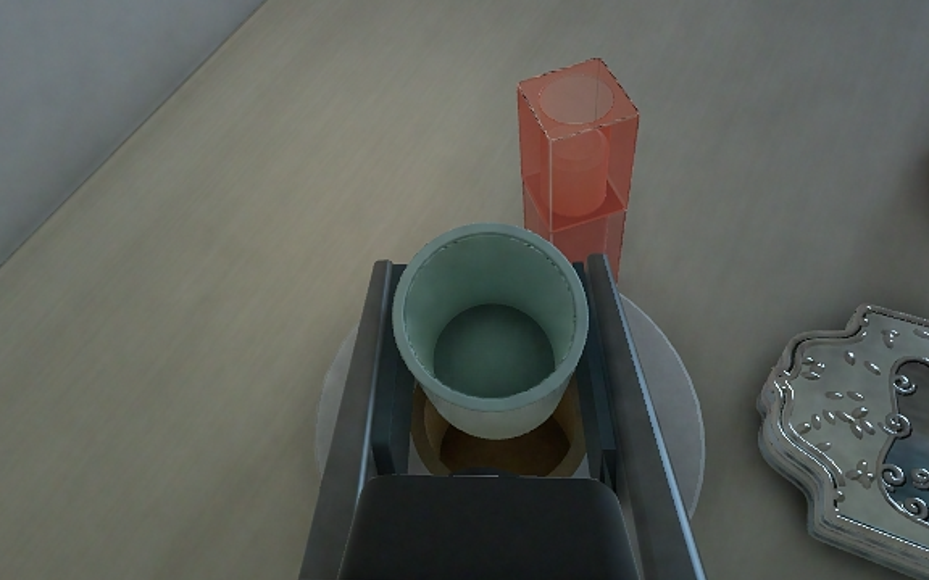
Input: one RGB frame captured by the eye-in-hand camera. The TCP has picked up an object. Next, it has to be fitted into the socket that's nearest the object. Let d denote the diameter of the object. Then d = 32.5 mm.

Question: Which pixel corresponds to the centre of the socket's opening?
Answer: [498, 413]

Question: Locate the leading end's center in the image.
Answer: [493, 365]

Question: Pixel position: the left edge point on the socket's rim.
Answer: [424, 420]

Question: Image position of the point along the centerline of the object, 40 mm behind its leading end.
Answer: [489, 323]

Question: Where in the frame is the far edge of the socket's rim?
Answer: [489, 346]

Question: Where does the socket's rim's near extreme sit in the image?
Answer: [509, 489]

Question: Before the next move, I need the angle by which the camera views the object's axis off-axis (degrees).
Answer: 11°

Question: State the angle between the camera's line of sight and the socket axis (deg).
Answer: 23°

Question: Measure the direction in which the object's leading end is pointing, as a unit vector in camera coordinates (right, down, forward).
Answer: [0.16, 0.38, 0.91]

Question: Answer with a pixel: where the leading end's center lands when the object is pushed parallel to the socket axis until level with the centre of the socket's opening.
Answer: [494, 373]

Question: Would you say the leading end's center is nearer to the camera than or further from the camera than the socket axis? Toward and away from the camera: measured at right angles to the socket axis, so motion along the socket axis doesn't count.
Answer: Further

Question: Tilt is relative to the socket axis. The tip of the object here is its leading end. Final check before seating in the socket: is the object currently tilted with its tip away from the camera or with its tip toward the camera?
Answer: It is tilted with its tip 16° away from the camera.

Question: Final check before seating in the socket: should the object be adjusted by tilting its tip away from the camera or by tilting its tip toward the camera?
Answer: It should be adjusted by tilting its tip 16° toward the camera.

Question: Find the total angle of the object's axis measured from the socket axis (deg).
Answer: 16°
